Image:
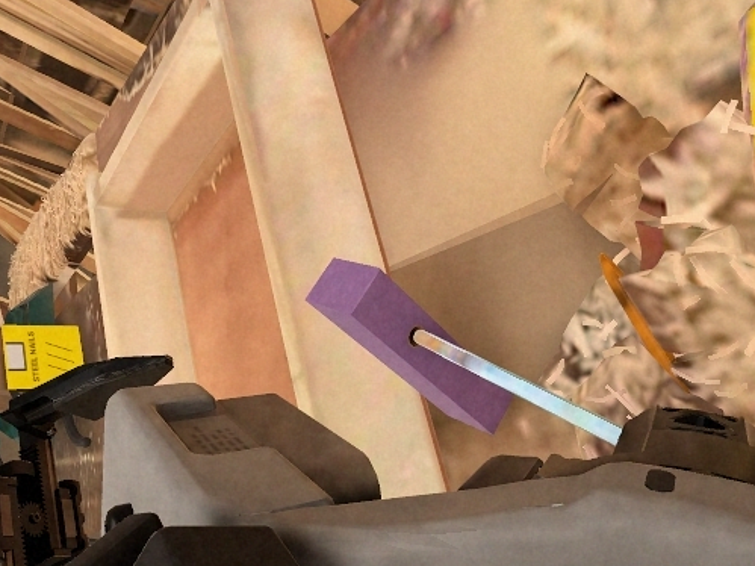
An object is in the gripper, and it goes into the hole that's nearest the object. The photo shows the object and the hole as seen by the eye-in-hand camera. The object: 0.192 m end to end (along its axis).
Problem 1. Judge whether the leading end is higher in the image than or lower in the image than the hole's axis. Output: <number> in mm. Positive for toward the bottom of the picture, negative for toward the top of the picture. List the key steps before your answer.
Leading end at (418, 335), hole at (416, 336)
Gap along the axis ≈ 1.0 mm
Pushed straight in, it lands at (417, 335)
Its miss has a component of 1.0 px toward the top of the picture
Scale that way ≈ 2.2 px/mm
Offset = 1.0 / 2.2 = 0.5 mm
So: -0.5

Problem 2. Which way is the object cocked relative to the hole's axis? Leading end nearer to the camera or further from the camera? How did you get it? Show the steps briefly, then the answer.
If it were straight, the object would be seen about 43° from end-on
It's seen about 26° from end-on
Its back end leans 43 - 26 = 17° nearer to the camera, so its leading end points further from the camera
So: further
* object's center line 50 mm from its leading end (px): (468, 361)
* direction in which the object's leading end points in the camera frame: [-0.41, -0.09, 0.91]
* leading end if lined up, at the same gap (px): (418, 336)
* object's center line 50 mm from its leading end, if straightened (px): (500, 362)
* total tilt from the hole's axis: 18°
